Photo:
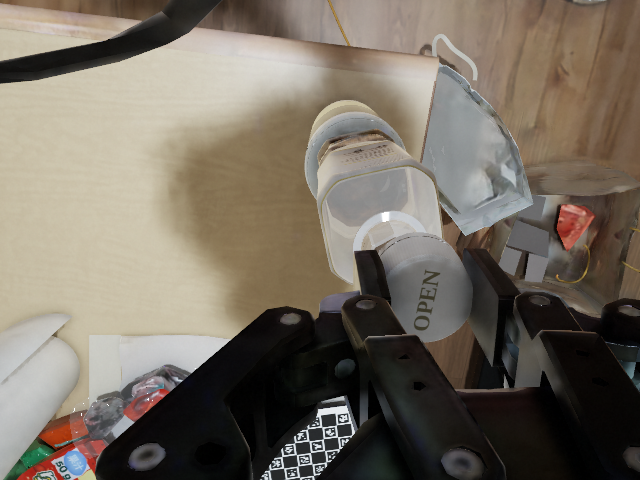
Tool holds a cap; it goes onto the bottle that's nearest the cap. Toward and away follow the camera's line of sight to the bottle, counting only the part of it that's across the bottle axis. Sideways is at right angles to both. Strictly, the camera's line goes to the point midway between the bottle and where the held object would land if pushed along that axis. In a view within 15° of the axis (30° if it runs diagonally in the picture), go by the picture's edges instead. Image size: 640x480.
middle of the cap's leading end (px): (415, 275)
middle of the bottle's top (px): (397, 264)
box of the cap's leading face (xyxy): [370, 232, 460, 315]
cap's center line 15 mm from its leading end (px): (423, 292)
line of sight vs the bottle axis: 22°
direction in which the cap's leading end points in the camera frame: [0.01, -0.30, 0.95]
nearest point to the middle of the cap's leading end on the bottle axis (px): (407, 288)
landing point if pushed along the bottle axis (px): (404, 252)
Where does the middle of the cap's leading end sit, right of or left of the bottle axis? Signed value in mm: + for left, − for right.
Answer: -4.3
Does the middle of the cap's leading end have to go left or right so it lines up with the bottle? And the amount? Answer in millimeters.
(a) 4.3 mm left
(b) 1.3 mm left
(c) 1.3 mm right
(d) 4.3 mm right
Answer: a
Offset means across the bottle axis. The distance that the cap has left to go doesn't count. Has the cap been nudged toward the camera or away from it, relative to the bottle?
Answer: Toward it
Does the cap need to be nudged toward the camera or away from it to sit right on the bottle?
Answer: Away from it
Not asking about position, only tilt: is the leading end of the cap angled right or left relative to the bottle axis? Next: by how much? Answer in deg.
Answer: 0°
